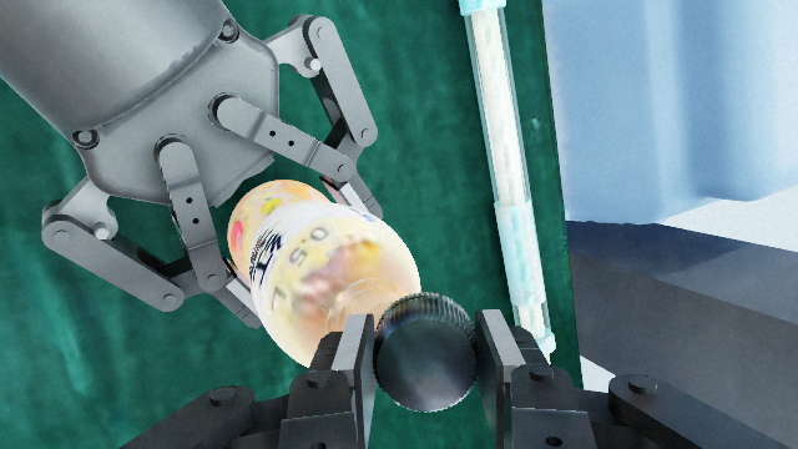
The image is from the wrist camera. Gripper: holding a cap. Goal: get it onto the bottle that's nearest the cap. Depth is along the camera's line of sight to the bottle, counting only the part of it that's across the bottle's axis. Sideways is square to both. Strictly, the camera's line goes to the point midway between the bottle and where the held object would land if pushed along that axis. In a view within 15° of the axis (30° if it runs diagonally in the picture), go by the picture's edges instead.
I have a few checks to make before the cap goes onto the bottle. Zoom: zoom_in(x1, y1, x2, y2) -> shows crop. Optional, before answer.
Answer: zoom_in(320, 240, 500, 420)
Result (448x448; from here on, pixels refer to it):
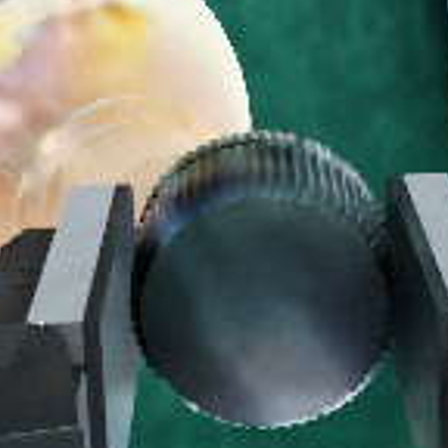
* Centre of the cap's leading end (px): (260, 248)
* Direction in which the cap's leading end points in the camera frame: [0.02, -0.20, 0.98]
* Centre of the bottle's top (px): (173, 249)
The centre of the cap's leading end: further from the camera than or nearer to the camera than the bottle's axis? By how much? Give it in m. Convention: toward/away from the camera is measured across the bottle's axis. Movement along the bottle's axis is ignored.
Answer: Further, 0.0036 m
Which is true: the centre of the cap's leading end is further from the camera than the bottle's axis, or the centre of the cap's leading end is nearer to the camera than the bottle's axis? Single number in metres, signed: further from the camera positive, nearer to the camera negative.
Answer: +0.0036
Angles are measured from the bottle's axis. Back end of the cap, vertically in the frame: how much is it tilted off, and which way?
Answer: 17.7°, down
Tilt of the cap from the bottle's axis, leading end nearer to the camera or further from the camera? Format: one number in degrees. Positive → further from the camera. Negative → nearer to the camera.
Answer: +15.6
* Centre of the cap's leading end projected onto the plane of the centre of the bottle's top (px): (231, 223)
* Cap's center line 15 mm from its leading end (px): (263, 305)
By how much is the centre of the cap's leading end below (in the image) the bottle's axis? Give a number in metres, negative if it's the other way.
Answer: -0.0071
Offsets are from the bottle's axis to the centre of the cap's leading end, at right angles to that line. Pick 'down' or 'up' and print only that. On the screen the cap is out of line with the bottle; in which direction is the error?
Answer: up
